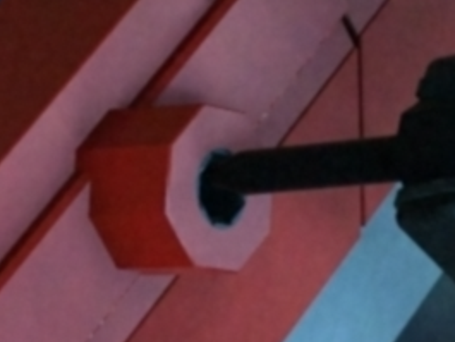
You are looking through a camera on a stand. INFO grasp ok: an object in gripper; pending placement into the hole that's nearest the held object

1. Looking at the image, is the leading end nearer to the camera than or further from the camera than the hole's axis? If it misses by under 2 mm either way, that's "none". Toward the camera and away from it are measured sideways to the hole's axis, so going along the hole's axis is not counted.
Nearer
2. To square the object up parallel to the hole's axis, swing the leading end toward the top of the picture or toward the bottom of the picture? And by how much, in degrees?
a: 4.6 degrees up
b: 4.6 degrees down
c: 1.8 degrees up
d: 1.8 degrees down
c
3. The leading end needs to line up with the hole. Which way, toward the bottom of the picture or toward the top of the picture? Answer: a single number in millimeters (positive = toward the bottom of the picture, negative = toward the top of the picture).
1.8
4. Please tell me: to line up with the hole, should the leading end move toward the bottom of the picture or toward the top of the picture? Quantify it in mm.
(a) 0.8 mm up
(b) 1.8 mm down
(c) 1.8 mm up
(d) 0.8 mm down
b
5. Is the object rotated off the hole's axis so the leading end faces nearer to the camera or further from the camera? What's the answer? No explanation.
Further
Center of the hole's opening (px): [221, 189]
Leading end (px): [214, 175]
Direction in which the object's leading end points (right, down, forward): [-0.64, -0.01, 0.77]
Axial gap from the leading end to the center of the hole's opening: 2.3 mm
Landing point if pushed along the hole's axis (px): [201, 176]
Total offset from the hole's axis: 4.5 mm
